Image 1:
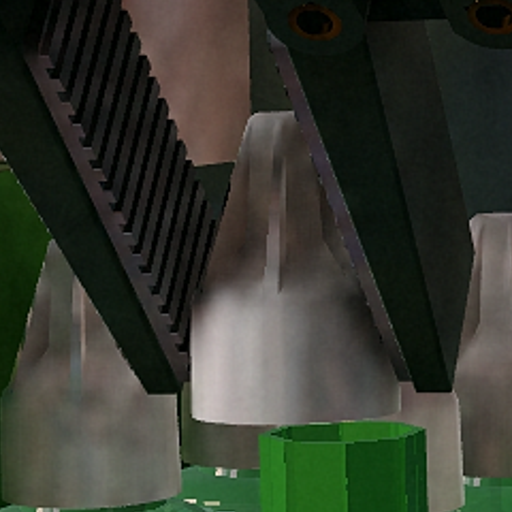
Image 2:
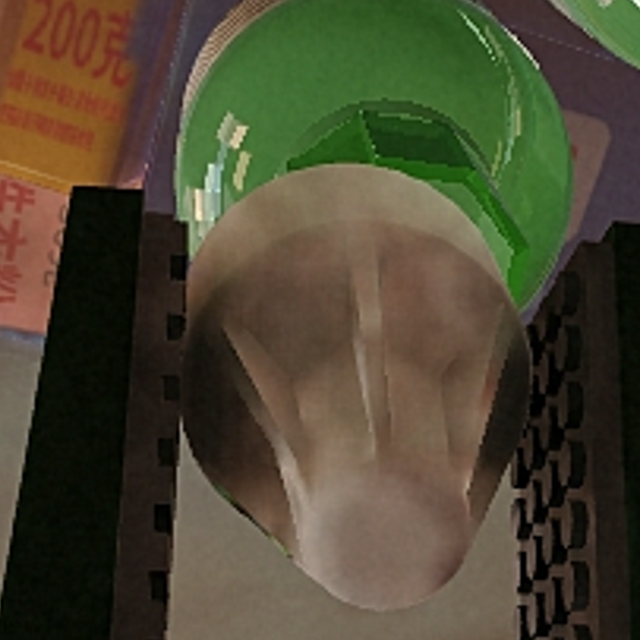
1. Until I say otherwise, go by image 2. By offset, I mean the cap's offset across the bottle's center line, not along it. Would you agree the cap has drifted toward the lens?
No
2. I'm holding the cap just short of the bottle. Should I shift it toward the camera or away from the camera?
I should shift it toward the camera.
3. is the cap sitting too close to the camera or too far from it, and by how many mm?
too far from the camera, 1.4 mm
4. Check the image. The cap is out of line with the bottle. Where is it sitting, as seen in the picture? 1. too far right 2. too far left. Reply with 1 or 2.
2
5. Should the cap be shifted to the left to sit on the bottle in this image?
No
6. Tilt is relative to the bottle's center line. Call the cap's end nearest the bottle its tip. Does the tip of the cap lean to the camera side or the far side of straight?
It leans to the far side, by 1.6°.
